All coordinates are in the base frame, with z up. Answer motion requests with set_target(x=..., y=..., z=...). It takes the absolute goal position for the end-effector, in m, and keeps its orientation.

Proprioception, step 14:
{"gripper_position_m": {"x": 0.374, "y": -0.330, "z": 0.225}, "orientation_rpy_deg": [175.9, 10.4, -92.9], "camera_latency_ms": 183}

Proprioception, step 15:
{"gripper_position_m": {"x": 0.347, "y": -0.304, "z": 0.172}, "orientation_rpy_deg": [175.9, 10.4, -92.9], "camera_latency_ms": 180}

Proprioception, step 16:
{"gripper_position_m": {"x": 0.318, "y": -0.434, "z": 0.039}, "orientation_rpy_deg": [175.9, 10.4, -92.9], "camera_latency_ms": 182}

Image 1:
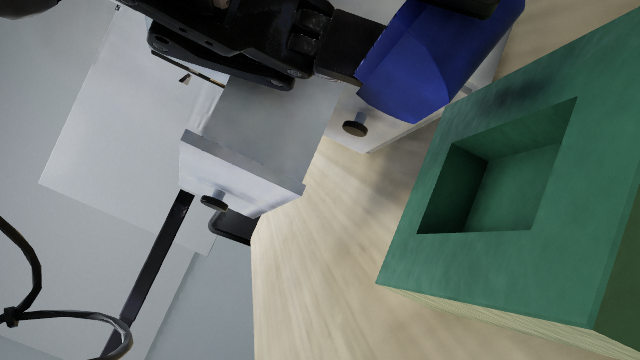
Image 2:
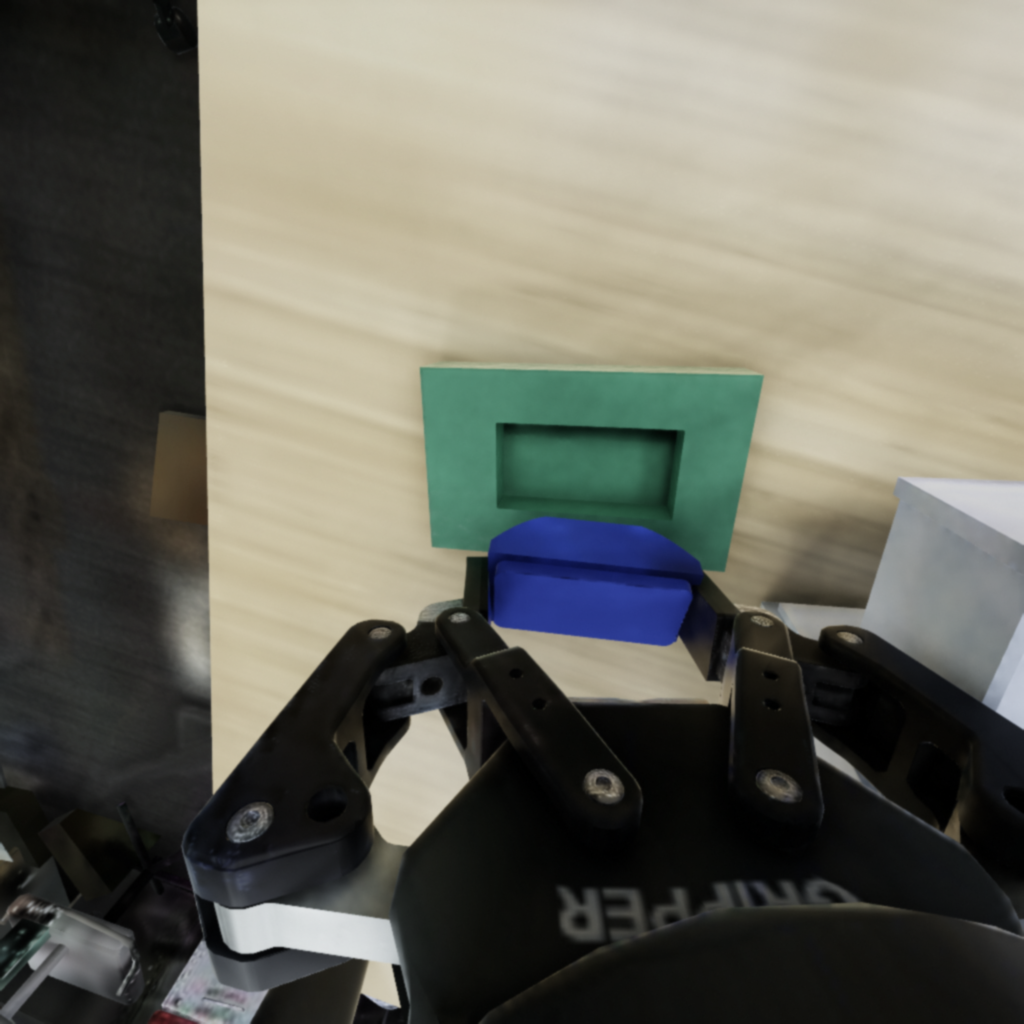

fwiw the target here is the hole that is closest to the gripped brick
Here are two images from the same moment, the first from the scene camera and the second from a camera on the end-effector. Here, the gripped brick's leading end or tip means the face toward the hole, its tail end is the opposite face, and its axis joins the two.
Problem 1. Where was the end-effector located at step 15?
{"x": 0.347, "y": -0.304, "z": 0.172}

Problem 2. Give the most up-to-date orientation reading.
[175.9, 10.4, -92.9]
